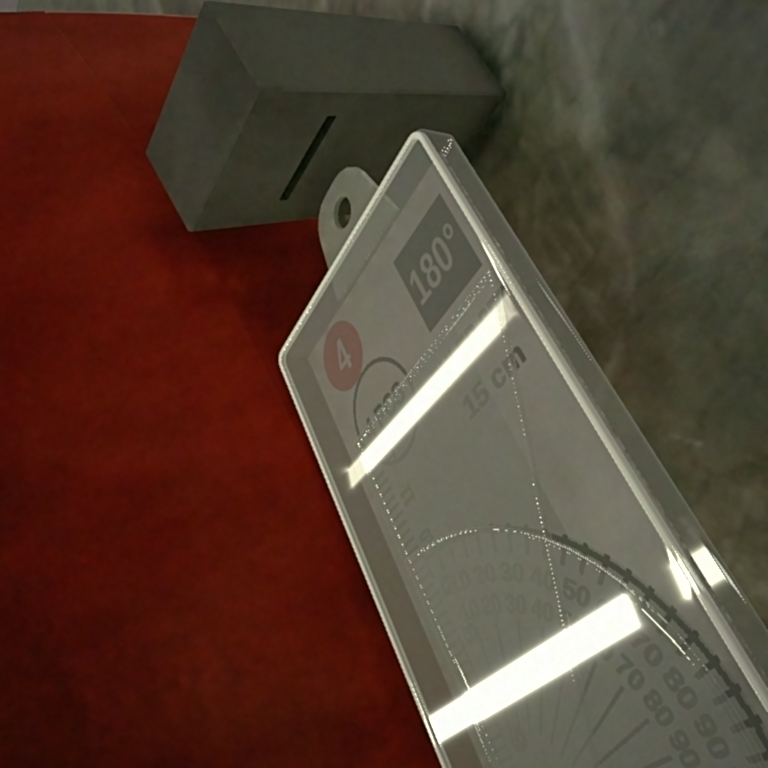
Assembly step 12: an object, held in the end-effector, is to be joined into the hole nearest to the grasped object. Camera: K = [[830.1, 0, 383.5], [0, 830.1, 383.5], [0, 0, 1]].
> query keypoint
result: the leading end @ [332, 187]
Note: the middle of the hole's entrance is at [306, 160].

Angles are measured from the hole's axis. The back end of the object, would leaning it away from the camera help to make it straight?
Yes
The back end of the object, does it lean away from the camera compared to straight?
No
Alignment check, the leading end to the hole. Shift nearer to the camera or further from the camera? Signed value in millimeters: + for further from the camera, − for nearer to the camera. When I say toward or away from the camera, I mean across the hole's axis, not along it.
0.4
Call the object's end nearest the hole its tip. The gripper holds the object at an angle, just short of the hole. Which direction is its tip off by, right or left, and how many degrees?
Right, 4 degrees
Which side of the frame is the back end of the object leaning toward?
Left
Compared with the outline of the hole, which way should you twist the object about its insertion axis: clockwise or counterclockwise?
Twist it counterclockwise.
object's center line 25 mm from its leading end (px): [372, 268]
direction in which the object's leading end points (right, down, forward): [-0.37, -0.80, 0.47]
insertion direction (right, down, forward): [-0.49, -0.83, 0.28]
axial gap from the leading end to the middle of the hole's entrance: 9.9 mm
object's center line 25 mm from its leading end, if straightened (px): [386, 274]
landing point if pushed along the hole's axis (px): [312, 155]
